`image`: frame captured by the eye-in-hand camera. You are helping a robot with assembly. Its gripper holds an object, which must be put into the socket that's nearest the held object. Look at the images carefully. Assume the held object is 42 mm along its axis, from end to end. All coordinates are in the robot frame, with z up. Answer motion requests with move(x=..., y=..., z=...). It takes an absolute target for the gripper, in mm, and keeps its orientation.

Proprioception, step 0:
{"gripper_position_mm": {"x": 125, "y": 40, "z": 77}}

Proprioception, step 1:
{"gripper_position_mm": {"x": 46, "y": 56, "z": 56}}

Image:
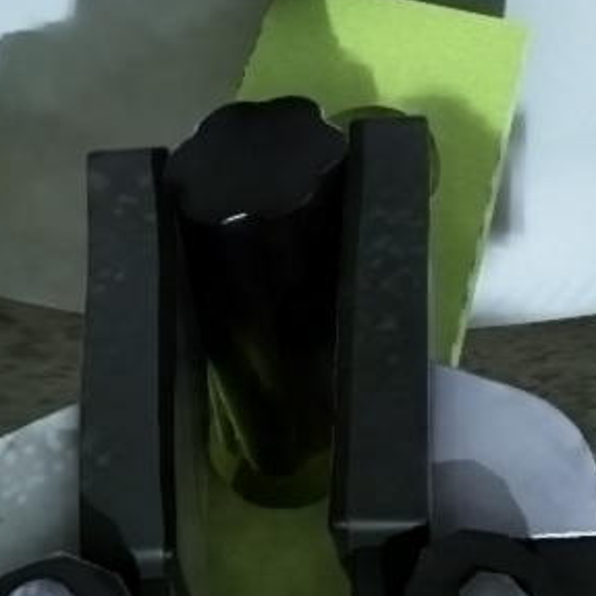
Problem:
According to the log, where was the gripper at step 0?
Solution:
{"x": 125, "y": 40, "z": 77}
